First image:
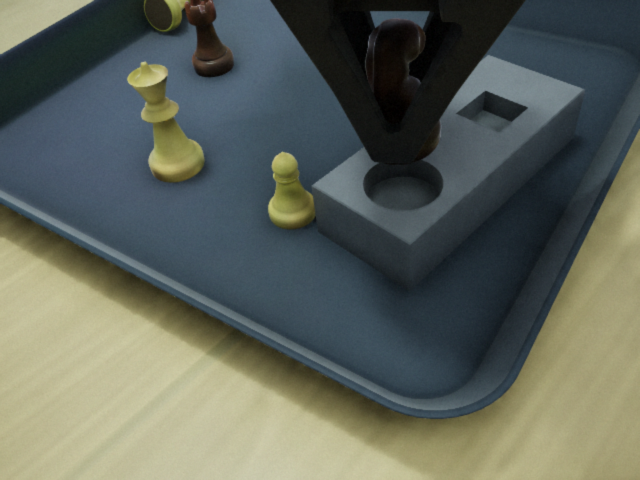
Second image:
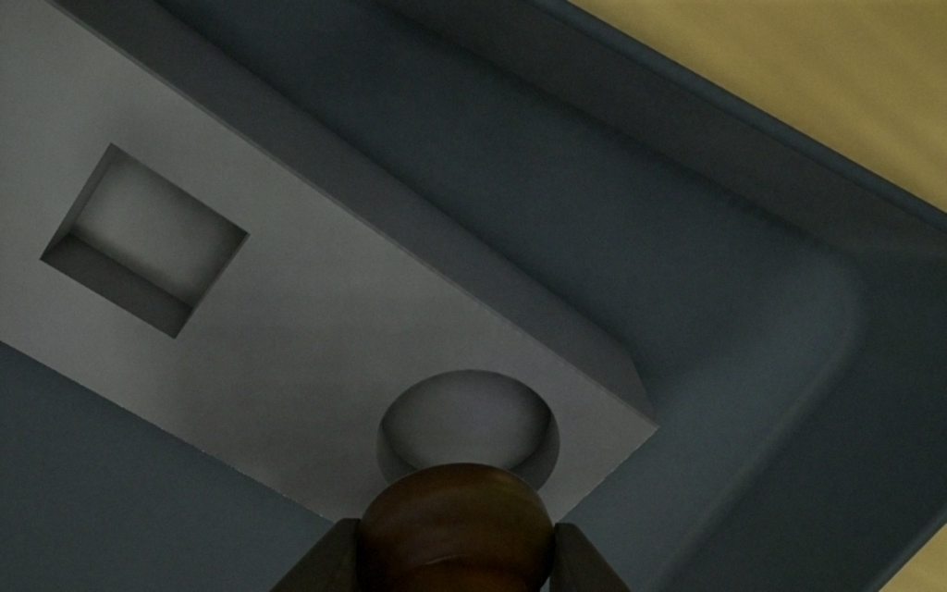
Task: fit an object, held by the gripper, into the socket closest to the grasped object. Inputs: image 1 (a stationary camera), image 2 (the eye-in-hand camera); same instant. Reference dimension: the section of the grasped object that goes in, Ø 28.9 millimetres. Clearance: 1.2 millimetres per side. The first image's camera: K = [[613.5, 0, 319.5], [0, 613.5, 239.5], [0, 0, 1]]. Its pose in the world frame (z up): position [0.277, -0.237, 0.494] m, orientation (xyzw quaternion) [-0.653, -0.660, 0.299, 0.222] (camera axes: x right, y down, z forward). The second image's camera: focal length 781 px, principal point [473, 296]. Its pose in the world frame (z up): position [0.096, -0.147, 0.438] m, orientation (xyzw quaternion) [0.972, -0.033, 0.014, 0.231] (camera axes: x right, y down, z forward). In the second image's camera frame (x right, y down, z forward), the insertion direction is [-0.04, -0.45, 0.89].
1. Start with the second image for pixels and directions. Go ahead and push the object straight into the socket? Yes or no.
No. Swing the object's rear end 4° left and 7° closer to the camera, pivoting on its leading end. Move the object 2.9 mm right. Then slide it straight in.

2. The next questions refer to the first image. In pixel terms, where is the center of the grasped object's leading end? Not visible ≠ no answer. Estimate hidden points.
[402, 139]

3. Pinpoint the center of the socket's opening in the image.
[402, 182]

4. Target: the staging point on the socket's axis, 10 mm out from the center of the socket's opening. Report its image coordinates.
[402, 162]

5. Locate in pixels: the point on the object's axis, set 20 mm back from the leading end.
[396, 96]

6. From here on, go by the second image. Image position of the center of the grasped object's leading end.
[453, 528]

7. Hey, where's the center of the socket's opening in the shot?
[468, 448]

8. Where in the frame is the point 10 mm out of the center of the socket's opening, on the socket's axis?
[470, 487]

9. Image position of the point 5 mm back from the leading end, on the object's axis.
[456, 556]

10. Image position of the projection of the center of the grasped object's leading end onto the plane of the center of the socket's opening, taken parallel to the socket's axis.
[451, 448]

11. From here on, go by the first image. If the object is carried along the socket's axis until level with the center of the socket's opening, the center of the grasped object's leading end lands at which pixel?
[402, 177]
